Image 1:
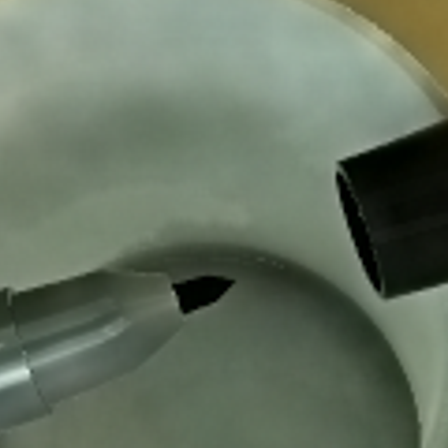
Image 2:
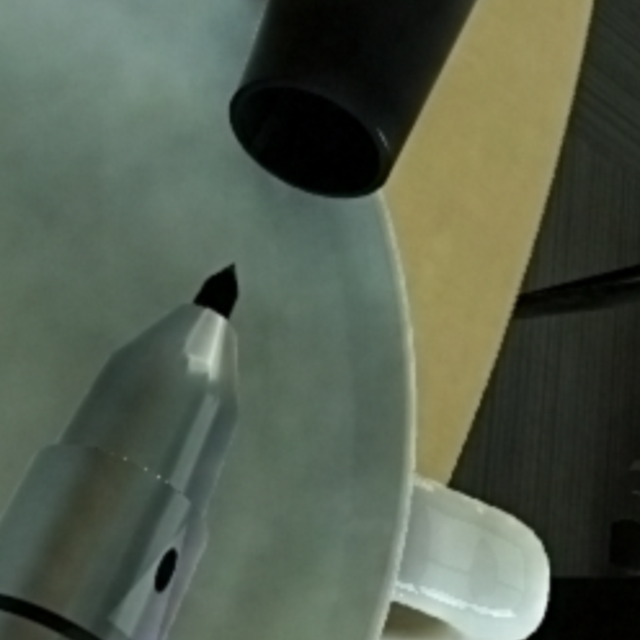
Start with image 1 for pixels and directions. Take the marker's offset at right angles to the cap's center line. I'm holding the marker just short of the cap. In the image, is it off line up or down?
down
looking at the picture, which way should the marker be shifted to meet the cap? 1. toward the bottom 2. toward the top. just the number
2
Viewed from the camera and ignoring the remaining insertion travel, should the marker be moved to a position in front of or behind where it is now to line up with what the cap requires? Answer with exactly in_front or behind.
in_front
